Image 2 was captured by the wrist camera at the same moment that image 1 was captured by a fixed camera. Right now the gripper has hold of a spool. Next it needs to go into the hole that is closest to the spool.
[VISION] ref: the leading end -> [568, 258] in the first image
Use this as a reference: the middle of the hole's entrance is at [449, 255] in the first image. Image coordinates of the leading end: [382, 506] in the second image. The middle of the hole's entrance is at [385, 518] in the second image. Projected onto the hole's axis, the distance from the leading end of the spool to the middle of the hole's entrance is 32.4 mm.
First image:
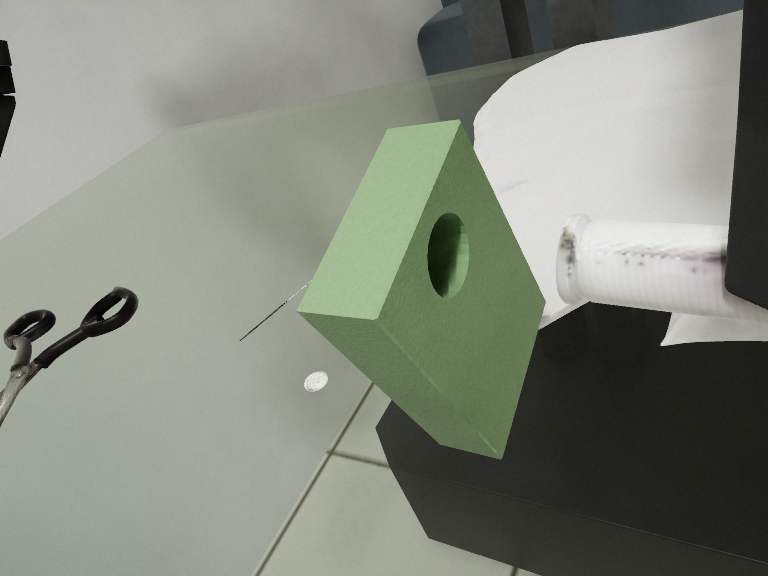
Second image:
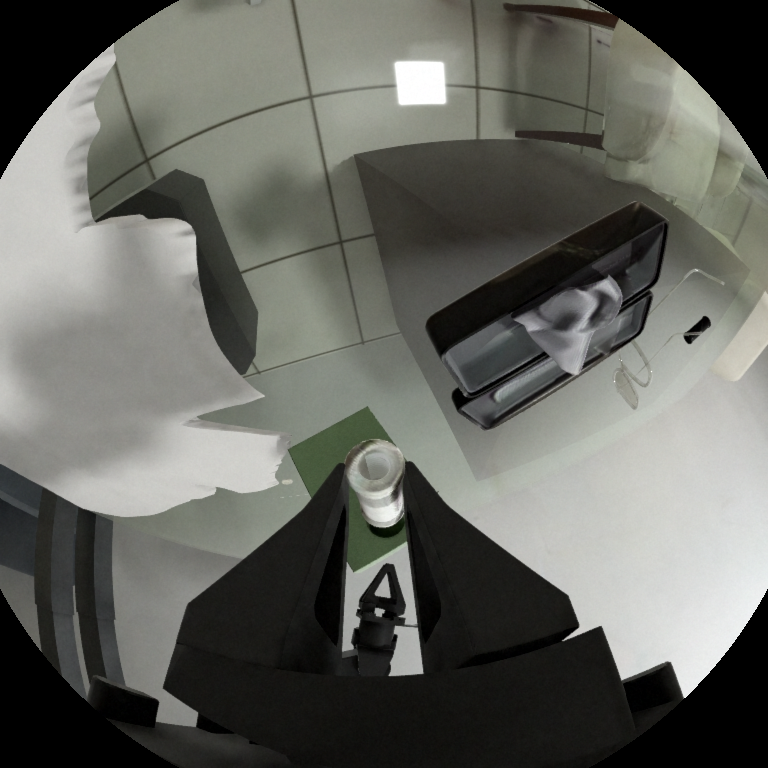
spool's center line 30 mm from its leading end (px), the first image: [713, 270]
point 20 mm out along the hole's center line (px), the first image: [519, 257]
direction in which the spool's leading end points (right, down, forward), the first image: [-0.83, -0.11, 0.54]
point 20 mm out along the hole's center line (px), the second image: [383, 511]
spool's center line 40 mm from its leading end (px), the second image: [375, 476]
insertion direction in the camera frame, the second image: [0.06, 0.60, 0.80]
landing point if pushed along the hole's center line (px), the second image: [386, 519]
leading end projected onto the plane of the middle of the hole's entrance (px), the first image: [448, 255]

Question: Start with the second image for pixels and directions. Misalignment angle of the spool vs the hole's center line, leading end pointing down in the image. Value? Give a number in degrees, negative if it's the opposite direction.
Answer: +3.5

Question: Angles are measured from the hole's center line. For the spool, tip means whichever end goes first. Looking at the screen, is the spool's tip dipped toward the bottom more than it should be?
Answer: Yes
